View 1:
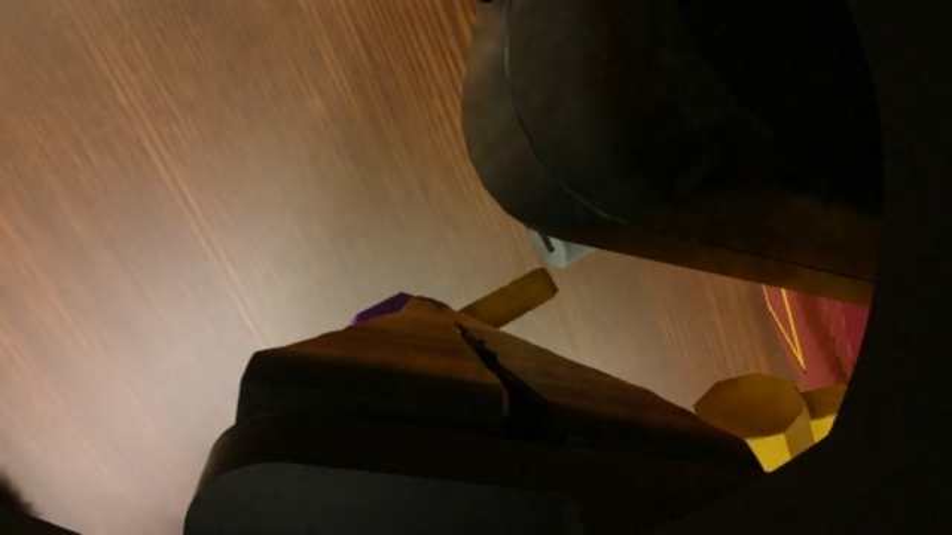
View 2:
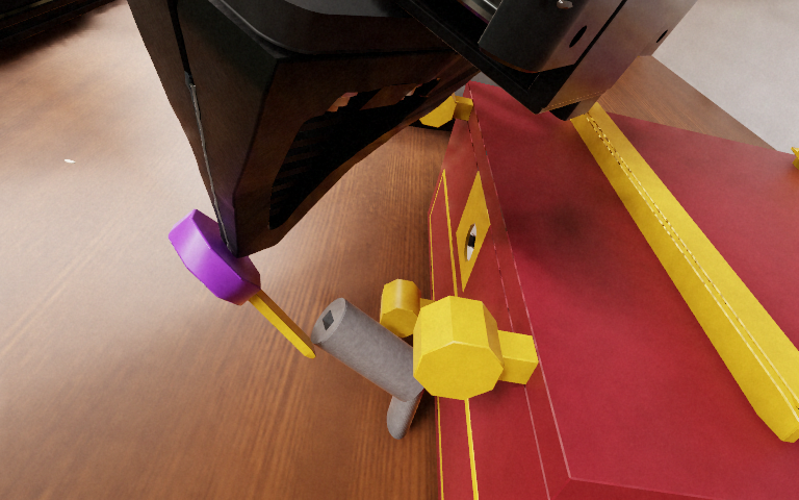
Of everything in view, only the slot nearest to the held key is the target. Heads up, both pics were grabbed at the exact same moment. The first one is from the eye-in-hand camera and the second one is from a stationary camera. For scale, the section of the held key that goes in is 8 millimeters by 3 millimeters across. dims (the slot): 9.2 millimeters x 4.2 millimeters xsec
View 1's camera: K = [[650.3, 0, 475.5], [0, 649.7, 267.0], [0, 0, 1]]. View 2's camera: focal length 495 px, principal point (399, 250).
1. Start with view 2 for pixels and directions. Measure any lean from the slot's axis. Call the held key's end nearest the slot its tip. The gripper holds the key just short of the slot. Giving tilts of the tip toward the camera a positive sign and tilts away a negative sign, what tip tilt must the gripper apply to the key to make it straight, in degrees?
+4.3°

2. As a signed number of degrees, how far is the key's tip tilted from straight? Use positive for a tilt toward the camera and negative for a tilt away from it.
-4.3°
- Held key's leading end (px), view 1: (551, 279)

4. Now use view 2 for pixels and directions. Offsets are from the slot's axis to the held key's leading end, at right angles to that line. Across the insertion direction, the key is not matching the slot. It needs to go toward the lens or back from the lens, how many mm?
Back from the lens, 6.7 mm.

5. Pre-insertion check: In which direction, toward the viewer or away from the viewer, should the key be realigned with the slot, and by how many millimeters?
Away from the viewer, 6.7 mm
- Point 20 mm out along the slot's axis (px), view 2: (277, 285)
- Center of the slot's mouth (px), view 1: (542, 234)
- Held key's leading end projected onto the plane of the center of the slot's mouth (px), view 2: (314, 353)
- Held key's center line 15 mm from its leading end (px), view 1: (501, 307)
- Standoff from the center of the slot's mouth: 0.5 mm
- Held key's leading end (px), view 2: (313, 353)
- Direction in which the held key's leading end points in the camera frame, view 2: [0.57, 0.72, 0.40]

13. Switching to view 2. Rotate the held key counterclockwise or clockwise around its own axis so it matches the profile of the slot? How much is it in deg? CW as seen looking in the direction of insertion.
0.7° clockwise

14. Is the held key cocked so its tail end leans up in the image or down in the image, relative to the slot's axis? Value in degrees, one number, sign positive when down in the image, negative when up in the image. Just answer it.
-10.7
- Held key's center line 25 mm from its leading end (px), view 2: (256, 296)
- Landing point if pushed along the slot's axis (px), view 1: (553, 278)
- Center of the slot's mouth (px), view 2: (327, 320)

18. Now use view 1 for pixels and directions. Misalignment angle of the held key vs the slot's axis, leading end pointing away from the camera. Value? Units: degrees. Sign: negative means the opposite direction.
11.5

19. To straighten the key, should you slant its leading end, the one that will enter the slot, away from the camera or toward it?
toward
